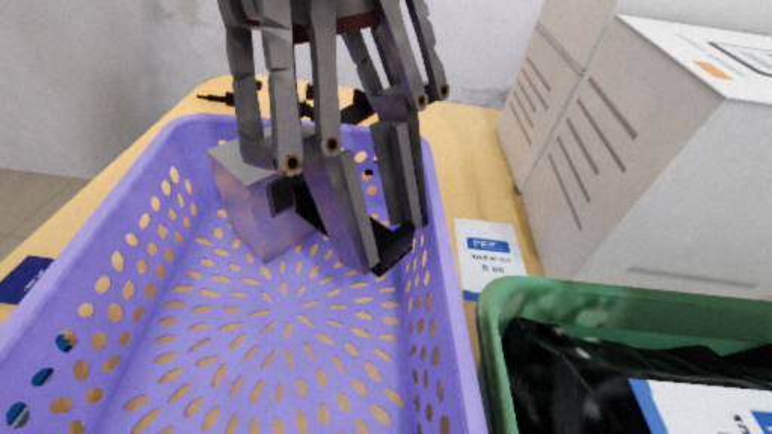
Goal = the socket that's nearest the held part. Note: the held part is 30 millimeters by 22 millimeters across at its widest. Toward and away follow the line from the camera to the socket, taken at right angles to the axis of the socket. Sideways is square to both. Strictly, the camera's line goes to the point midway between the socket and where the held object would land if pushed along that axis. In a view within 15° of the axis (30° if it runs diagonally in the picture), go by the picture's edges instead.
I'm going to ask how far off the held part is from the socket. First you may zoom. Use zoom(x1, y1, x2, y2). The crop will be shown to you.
zoom(210, 120, 440, 350)
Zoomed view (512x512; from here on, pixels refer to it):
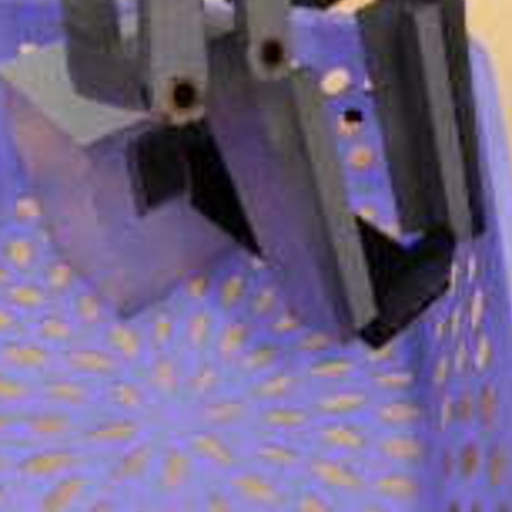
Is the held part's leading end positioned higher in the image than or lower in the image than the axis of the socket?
higher
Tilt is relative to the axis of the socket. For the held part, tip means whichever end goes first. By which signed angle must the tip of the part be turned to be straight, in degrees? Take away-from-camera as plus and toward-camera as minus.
-4°
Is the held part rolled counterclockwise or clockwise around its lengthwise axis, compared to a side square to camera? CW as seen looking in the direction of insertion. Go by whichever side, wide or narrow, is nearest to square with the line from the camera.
clockwise
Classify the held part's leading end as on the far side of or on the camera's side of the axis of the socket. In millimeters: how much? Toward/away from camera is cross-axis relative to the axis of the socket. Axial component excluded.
far side, 11.8 mm
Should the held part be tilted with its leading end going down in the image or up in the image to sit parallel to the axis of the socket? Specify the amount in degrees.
up, 2°
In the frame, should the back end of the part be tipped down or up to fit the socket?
down
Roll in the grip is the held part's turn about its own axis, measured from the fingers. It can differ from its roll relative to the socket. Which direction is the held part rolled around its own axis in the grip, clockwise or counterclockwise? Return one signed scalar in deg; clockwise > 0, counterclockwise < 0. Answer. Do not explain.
-1
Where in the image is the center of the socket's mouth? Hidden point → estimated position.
[188, 153]
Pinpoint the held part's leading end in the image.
[225, 156]
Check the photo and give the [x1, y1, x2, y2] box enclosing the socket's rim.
[135, 99, 232, 208]
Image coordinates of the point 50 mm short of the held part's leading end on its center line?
[345, 240]
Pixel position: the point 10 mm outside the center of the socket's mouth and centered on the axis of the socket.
[210, 172]
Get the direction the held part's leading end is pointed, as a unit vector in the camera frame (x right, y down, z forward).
[-0.73, -0.48, 0.48]
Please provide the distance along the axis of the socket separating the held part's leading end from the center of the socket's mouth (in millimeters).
1.4 mm
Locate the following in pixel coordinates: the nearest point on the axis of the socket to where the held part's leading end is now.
[191, 156]
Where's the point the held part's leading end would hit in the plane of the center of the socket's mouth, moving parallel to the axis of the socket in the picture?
[222, 153]
